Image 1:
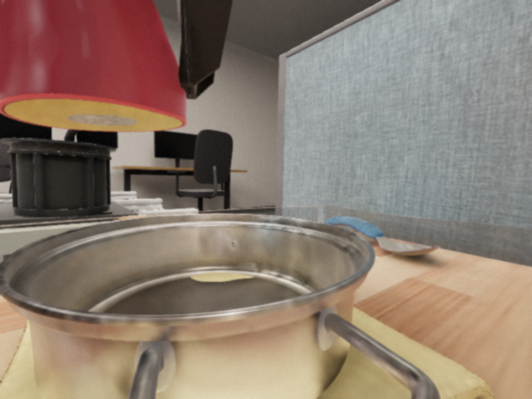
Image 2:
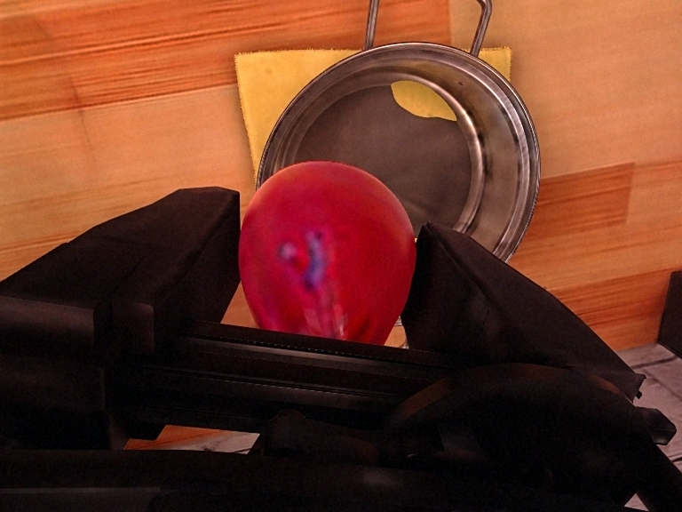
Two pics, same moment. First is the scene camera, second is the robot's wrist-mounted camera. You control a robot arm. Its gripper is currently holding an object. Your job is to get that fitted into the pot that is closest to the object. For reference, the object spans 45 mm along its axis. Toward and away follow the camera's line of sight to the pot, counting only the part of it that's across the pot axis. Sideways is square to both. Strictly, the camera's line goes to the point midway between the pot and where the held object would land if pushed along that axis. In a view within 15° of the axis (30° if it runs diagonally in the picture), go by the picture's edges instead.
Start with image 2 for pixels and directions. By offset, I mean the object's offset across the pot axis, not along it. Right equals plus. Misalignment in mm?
-26.1 mm

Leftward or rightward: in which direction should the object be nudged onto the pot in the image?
Rightward

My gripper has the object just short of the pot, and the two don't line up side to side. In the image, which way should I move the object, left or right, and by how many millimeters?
Right, 26.1 mm

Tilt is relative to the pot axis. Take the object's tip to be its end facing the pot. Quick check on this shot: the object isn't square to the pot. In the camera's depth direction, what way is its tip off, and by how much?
Away from the camera, 2°

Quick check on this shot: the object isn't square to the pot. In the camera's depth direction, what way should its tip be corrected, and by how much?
Toward the camera, 2°

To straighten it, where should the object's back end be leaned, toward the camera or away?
It should be leaned away from the camera.

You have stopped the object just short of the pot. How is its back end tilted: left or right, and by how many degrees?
Left, 3°

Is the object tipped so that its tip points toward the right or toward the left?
Its tip points toward the right.
